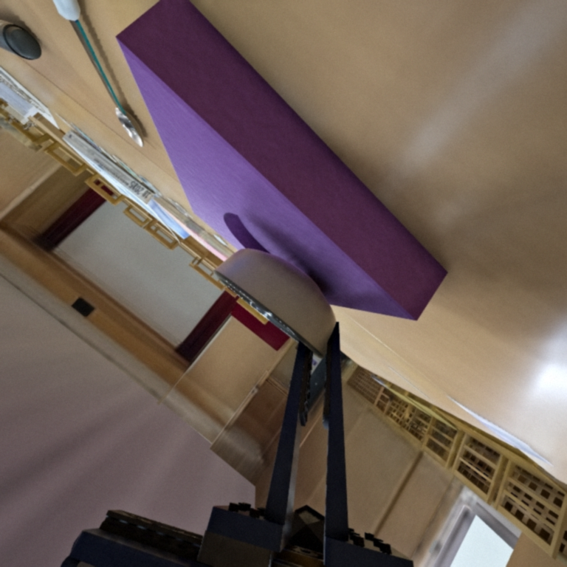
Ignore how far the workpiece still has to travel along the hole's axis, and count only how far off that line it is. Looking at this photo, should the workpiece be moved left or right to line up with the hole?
It should be moved left.
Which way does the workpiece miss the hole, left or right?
right
